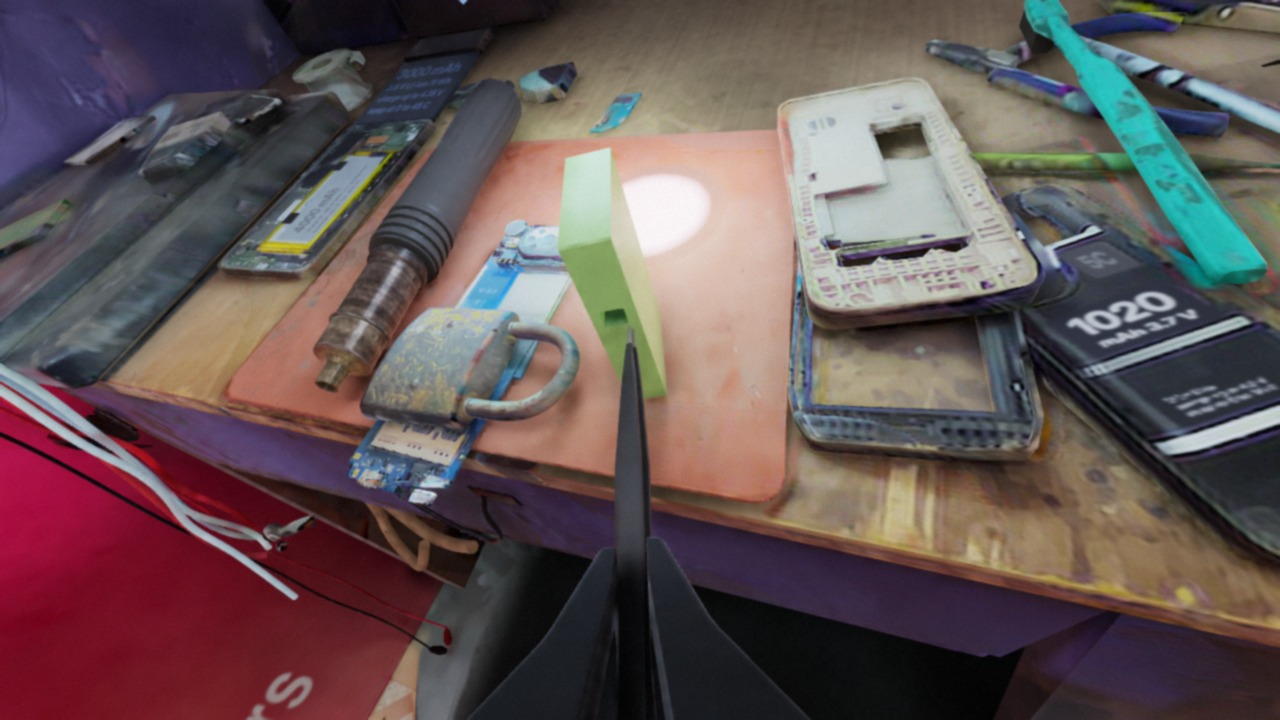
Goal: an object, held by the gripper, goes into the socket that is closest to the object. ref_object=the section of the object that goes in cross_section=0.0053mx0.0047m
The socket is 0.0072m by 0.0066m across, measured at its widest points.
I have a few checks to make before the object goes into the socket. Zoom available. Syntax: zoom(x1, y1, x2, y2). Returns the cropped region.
zoom(530, 260, 690, 420)
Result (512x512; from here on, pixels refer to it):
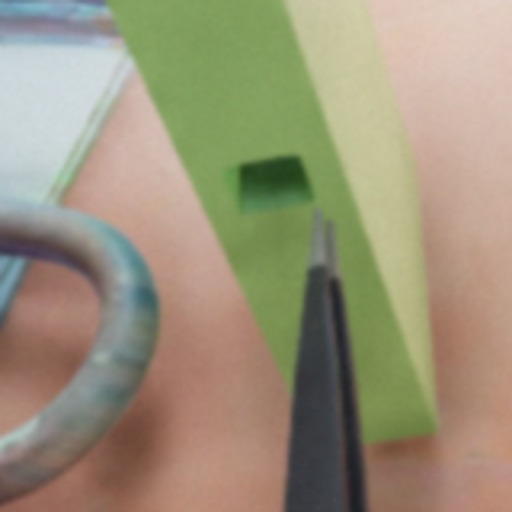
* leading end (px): (324, 215)
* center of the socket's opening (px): (268, 185)
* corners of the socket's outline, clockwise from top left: (219, 168), (298, 153), (316, 201), (240, 215)
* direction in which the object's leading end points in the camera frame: [-0.01, -0.81, 0.59]
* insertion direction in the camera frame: [-0.04, -0.79, 0.61]
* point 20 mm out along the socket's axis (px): (270, 365)
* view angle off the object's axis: 50°
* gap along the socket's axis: 1 mm
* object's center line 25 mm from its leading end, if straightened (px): (333, 446)
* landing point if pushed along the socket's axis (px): (323, 204)
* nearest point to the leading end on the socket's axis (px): (269, 196)

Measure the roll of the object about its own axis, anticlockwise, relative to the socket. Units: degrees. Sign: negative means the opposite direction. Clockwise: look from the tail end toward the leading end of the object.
19

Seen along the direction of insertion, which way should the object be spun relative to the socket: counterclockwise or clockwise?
It should be spun clockwise.

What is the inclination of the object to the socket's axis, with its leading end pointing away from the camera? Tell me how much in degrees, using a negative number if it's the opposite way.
-1

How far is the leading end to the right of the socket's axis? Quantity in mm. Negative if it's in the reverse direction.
5

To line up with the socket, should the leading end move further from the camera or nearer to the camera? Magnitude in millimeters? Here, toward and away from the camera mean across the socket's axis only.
nearer, 3 mm

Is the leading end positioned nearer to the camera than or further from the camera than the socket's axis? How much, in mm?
further, 3 mm

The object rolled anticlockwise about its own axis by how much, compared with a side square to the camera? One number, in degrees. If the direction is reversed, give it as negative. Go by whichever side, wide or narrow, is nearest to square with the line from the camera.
33
